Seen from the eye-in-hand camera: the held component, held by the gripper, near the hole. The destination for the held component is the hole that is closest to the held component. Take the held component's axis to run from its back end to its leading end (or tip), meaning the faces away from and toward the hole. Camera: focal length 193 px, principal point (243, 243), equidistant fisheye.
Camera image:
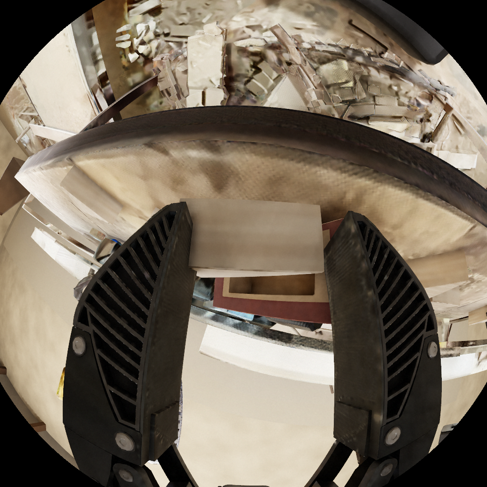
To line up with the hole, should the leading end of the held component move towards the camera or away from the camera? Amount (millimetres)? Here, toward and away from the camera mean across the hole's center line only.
Away, 18 mm
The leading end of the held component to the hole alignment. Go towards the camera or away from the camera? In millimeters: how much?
Away, 18 mm
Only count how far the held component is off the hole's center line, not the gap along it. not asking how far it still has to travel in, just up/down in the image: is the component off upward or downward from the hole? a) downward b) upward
b
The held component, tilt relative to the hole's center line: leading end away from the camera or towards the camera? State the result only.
Away
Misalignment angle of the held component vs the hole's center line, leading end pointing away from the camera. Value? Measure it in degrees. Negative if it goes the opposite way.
9
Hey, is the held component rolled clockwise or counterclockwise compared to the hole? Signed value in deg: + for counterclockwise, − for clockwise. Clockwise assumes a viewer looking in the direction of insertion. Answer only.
0
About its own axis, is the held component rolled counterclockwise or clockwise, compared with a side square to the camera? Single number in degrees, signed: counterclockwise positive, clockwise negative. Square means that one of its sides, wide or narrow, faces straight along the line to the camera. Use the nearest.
17
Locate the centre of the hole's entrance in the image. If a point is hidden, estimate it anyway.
(263, 272)
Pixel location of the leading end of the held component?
(247, 249)
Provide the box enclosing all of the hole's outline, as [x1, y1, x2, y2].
[228, 239, 314, 295]
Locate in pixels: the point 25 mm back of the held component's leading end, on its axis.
(199, 237)
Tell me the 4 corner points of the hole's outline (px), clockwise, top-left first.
(231, 257), (314, 239), (314, 295), (228, 292)
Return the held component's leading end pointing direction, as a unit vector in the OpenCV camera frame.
[0.70, 0.21, 0.69]
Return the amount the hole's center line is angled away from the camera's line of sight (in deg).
49 degrees
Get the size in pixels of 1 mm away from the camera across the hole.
1.1
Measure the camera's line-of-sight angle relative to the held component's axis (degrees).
45 degrees
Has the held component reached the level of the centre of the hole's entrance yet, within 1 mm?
No
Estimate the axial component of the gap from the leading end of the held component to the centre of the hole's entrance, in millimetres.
28 mm
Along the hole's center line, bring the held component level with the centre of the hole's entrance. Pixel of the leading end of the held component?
(288, 260)
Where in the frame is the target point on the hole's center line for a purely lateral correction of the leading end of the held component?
(223, 264)
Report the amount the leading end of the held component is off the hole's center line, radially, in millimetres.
20 mm
